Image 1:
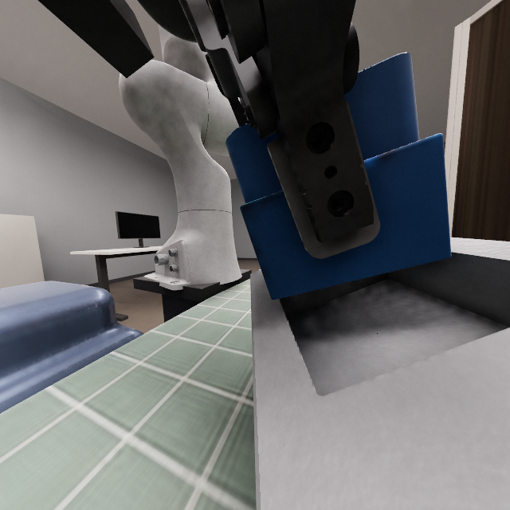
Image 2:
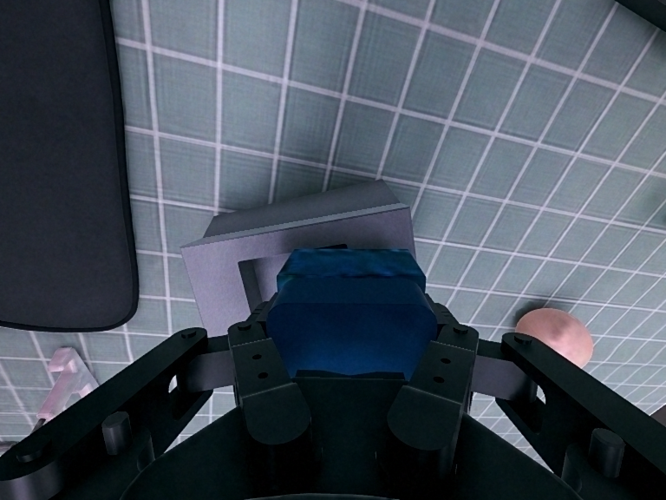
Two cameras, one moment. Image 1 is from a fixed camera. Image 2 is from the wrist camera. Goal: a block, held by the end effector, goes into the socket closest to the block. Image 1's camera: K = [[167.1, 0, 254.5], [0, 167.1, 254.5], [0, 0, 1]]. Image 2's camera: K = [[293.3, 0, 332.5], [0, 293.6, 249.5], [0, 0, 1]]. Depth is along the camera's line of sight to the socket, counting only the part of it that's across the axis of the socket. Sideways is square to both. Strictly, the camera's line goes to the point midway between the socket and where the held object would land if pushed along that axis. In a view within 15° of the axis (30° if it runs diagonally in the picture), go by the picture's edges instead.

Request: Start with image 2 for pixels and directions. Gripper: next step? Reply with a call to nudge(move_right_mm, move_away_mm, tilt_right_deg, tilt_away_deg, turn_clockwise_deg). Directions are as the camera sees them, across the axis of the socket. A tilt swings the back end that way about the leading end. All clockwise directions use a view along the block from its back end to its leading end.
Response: nudge(-27.2, 8.5, 0, -4, -9)
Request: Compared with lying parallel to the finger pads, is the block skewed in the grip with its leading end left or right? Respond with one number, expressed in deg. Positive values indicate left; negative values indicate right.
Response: 0.2
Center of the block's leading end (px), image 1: x=327, y=257
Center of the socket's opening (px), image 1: x=362, y=282
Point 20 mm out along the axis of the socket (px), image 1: x=348, y=233
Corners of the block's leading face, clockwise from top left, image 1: x=272, y=257, x=360, y=232, x=454, y=257, x=271, y=301
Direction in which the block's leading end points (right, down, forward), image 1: [0.32, 0.92, 0.22]
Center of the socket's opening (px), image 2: x=302, y=304
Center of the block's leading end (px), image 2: x=350, y=301
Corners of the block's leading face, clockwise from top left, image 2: x=292, y=248, x=409, y=248, x=403, y=349, x=298, y=347
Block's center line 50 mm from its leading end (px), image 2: x=350, y=357
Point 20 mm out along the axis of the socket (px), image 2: x=296, y=319
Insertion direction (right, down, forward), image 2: [0.04, -0.23, 0.97]
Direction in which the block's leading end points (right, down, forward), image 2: [0.06, -0.29, 0.95]
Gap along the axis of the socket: 3.7 mm
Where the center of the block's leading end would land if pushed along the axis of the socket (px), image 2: x=350, y=298
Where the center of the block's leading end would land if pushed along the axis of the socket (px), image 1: x=329, y=263
